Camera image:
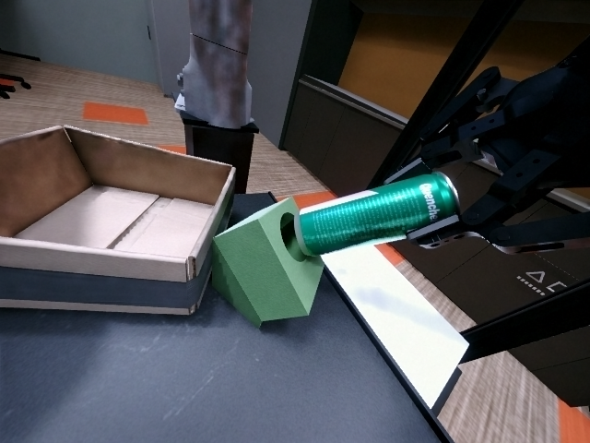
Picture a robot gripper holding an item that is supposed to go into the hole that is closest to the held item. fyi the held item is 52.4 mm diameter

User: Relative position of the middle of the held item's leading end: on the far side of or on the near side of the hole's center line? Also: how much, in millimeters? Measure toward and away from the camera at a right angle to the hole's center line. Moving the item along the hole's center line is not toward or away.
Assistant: Hard to tell from this view: probably between 9 mm to the near side and 2 mm to the far side. I'd look again from closer, or from another side.

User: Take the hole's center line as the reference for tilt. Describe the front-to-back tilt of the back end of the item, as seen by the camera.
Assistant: Leaning away from the camera

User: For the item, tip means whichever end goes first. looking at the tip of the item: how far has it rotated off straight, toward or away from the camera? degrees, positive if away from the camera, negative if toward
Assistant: -8°

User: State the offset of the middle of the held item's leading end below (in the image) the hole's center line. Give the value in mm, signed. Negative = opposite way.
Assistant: 0
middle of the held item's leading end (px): [301, 233]
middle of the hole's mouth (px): [295, 236]
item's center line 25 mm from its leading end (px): [324, 228]
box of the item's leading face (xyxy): [293, 213, 308, 255]
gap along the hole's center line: 9 mm
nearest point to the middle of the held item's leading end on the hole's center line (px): [301, 234]
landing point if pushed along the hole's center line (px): [295, 236]
